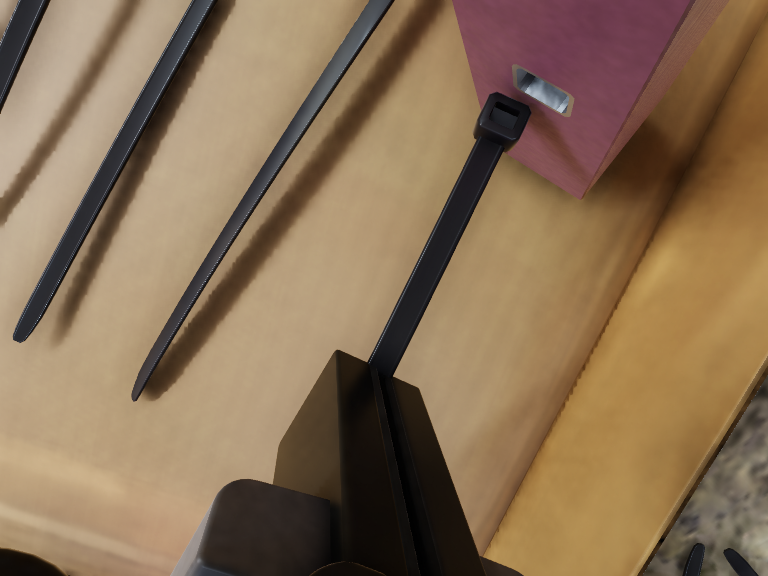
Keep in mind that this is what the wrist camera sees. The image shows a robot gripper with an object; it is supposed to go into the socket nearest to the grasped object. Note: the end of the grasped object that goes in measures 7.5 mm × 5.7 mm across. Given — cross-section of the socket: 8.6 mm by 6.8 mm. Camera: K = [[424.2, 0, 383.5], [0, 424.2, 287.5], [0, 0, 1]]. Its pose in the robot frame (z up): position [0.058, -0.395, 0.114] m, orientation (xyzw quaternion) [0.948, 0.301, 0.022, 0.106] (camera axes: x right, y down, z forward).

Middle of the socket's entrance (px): [541, 91]
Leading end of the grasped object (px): [510, 103]
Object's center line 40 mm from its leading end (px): [393, 319]
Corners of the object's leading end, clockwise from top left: [493, 85], [535, 107], [527, 119], [488, 99]
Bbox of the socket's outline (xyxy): [516, 65, 569, 115]
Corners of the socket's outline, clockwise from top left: [516, 65], [569, 95], [565, 115], [517, 88]
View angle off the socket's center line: 70°
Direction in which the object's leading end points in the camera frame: [0.47, -0.88, -0.07]
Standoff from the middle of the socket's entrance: 1.5 mm
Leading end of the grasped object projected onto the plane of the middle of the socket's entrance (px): [516, 95]
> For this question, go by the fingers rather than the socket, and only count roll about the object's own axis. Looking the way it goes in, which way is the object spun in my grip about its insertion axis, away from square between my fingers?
Counterclockwise
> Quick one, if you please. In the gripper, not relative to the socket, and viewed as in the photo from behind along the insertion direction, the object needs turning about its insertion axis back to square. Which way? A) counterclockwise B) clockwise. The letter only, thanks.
B
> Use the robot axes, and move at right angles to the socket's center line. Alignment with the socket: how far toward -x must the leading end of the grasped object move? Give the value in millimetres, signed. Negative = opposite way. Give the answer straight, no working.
-1.9
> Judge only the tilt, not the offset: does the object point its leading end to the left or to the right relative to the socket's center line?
Left
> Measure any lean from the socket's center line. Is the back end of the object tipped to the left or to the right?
right
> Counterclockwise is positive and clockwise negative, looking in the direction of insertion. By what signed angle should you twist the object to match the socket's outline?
+13°
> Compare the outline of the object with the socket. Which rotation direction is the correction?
Counterclockwise
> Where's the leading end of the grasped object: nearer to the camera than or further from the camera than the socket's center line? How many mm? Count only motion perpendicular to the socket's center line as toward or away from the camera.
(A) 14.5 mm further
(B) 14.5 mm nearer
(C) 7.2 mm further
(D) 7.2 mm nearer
C
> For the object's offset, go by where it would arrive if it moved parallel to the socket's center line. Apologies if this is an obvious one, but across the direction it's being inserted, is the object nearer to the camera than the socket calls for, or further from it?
further
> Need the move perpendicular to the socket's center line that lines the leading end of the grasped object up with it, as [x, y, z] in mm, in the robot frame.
[1.9, 0.0, 7.4]
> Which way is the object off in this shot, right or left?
It's off to the left.
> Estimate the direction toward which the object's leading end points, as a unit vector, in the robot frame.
[-0.12, 0.98, -0.13]
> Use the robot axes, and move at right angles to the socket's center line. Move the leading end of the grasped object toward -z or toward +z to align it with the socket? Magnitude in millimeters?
+z, 7.4 mm
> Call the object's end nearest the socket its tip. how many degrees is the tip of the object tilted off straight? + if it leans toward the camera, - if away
-7°
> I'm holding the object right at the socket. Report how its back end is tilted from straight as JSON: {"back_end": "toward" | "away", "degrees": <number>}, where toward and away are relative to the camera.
{"back_end": "toward", "degrees": 7}
